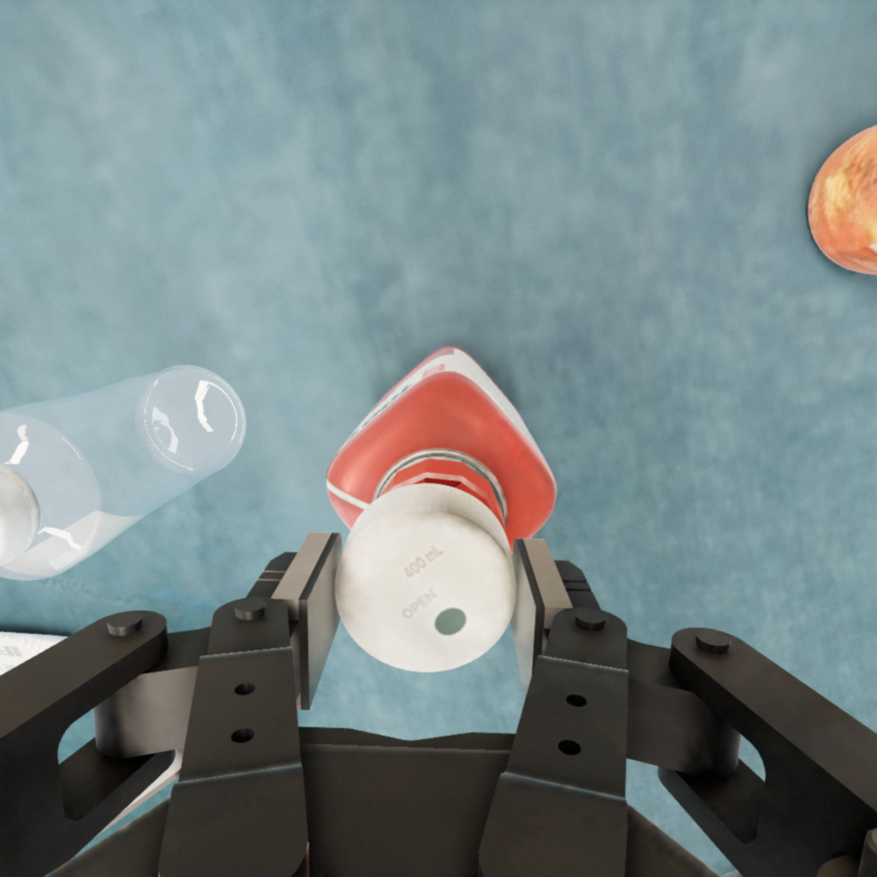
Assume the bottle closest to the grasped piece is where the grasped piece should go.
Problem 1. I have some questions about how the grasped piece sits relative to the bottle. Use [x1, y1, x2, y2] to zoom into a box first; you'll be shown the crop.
[280, 430, 600, 750]
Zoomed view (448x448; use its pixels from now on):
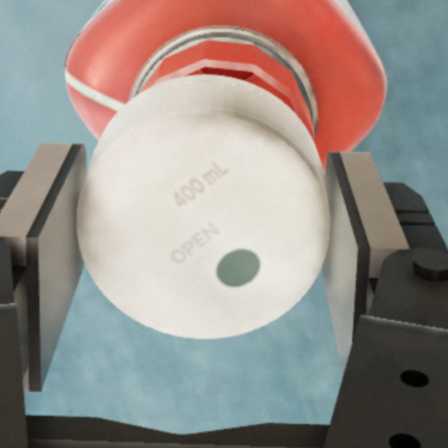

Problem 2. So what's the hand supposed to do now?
Swing the grasped piece's rear end 4° to the near side, pivoting on its leading end. Shift the grasped piece 1.7 mm right and 3.3 mm to the near side. Then slide it straight on.
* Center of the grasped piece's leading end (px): (206, 182)
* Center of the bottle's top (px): (219, 151)
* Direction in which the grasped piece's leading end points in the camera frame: [0.02, -0.27, 0.96]
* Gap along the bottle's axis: 7.5 mm
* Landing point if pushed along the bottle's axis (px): (208, 166)
